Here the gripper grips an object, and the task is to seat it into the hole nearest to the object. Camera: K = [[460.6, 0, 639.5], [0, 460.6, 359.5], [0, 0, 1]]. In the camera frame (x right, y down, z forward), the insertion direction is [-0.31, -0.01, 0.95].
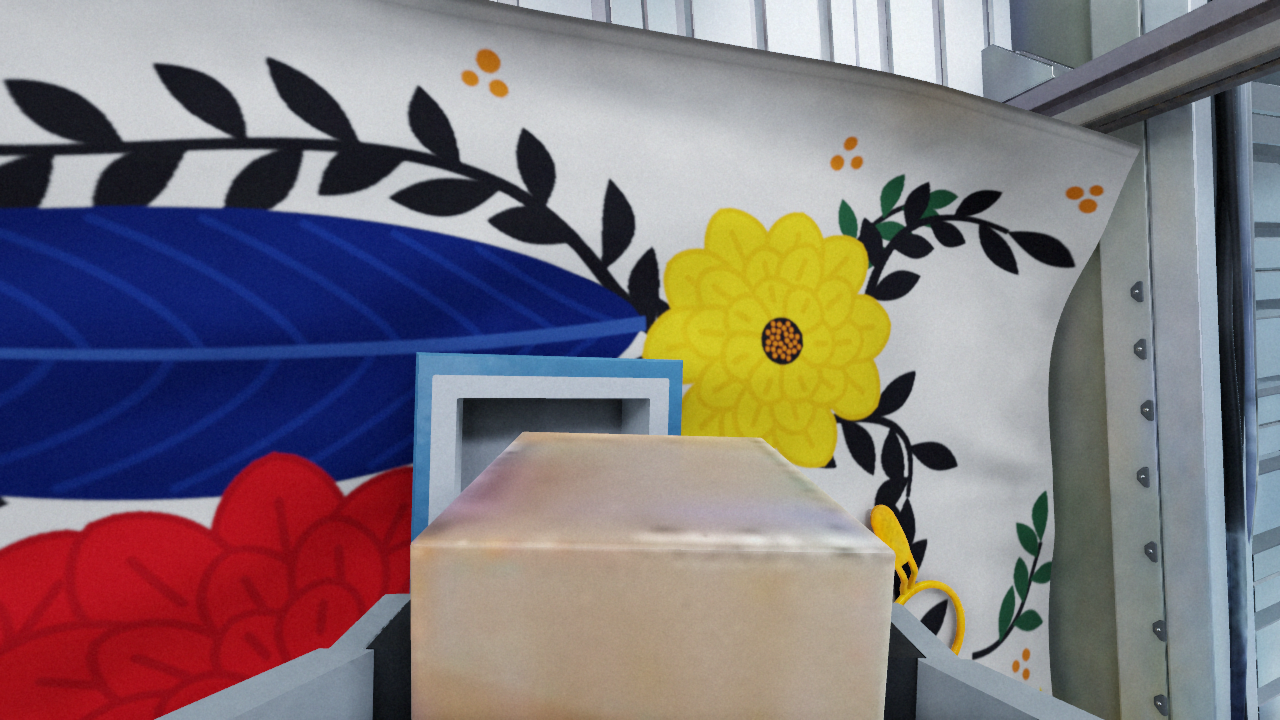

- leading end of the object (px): (639, 550)
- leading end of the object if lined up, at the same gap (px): (576, 536)
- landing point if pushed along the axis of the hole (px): (605, 506)
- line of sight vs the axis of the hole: 18 degrees
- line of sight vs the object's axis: 27 degrees
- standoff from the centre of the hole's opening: 35.1 mm
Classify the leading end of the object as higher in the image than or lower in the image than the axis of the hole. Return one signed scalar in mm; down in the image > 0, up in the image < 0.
5.5
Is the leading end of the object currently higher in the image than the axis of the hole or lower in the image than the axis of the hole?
lower
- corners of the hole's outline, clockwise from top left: (456, 398), (650, 398), (645, 578), (451, 603)
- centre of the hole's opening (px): (556, 494)
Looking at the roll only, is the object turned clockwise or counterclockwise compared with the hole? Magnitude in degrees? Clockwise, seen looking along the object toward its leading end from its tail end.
counterclockwise, 1 degree
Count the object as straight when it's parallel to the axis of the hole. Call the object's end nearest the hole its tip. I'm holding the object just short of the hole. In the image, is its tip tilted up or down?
Up
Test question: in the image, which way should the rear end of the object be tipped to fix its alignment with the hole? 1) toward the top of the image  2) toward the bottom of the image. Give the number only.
1
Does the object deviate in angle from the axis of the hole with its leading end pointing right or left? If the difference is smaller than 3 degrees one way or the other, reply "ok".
right
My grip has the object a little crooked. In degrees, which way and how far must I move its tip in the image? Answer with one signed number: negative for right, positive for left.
17°
